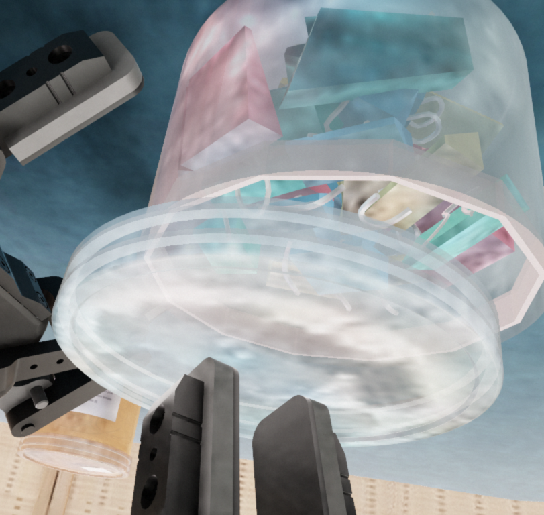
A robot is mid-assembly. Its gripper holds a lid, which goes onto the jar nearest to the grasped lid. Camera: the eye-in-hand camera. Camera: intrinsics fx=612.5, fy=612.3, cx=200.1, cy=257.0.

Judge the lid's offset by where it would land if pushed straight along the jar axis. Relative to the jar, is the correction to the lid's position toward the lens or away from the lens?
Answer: Toward the lens
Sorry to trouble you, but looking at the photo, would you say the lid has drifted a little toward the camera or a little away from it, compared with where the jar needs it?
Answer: away
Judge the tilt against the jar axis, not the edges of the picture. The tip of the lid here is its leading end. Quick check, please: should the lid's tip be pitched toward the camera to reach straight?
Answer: Yes
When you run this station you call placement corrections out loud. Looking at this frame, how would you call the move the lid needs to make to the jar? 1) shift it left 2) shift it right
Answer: 2
